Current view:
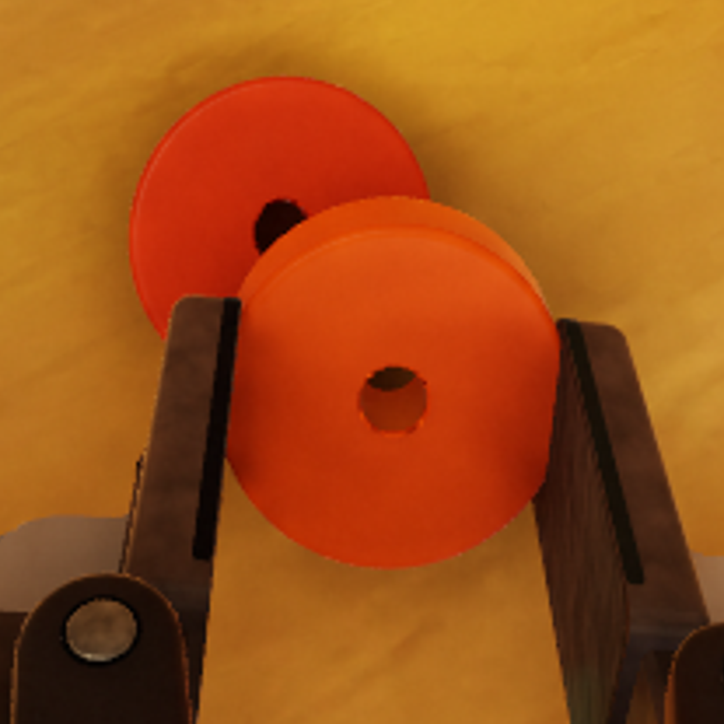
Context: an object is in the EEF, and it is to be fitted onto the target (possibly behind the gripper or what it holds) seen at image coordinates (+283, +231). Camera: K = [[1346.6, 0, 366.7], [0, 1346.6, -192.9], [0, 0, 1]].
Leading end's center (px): (388, 357)
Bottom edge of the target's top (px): (281, 399)
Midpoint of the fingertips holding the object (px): (389, 372)
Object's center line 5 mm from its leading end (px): (391, 379)
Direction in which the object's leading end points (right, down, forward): [-0.05, -0.05, 1.00]
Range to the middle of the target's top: 16.8 cm
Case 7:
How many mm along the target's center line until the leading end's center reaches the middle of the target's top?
Hard to tell when looking along the axis: about 6 to 24 mm. A side view would settle it.
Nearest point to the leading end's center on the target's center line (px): (290, 234)
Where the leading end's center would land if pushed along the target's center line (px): (375, 347)
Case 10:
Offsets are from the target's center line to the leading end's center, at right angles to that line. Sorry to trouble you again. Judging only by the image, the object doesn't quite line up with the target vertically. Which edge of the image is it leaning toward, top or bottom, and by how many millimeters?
Bottom, 13 mm
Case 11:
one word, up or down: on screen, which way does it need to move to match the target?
up
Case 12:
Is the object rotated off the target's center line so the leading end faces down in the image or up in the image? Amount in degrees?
Up, 18.6°
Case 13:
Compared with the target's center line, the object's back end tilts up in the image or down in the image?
Down
